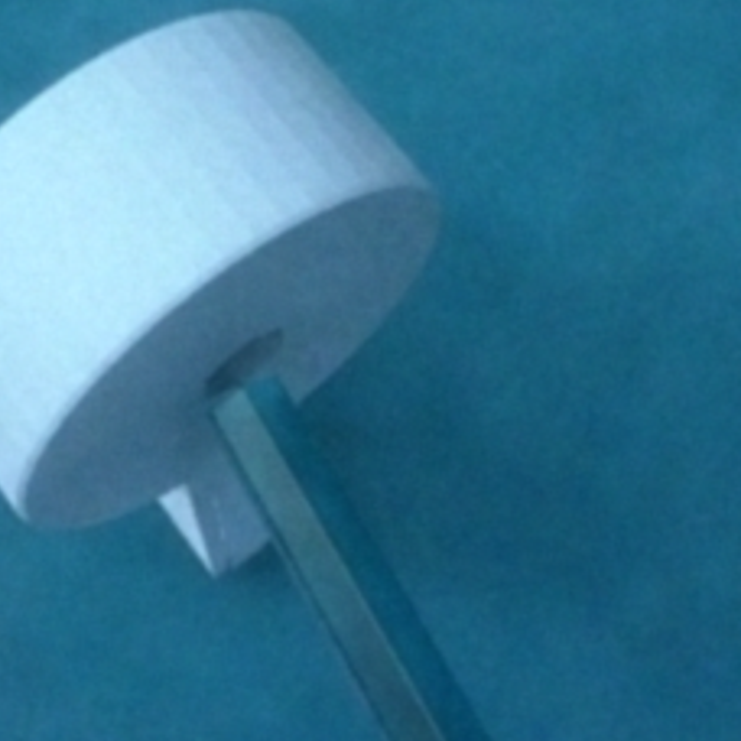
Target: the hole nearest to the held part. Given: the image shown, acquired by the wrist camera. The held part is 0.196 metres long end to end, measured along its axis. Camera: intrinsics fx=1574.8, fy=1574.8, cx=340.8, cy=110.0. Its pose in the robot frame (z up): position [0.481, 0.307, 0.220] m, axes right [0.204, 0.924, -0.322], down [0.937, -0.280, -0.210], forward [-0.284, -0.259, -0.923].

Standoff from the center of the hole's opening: 5.2 mm
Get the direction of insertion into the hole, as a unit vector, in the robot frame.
[-0.89, -0.47, 0.00]
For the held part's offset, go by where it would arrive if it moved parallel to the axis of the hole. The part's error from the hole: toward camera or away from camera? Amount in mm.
Toward camera, 7.9 mm.
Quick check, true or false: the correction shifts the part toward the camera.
False
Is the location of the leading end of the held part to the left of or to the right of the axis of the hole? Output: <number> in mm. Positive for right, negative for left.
-2.3
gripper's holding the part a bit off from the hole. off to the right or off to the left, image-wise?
to the left
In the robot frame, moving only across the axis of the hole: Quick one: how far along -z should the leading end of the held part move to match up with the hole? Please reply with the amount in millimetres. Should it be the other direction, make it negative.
8.3
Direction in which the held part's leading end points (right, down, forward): [-0.50, -0.75, 0.44]
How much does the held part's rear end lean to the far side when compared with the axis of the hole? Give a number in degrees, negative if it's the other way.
-3
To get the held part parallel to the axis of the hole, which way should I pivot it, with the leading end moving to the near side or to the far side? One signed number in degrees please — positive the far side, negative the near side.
-3
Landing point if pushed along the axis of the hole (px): (211, 358)
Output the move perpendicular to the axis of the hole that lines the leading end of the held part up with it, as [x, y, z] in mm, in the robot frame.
[0.0, 0.1, -8.3]
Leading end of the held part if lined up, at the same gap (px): (275, 403)
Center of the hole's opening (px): (244, 363)
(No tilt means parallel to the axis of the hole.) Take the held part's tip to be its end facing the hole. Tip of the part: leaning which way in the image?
Right
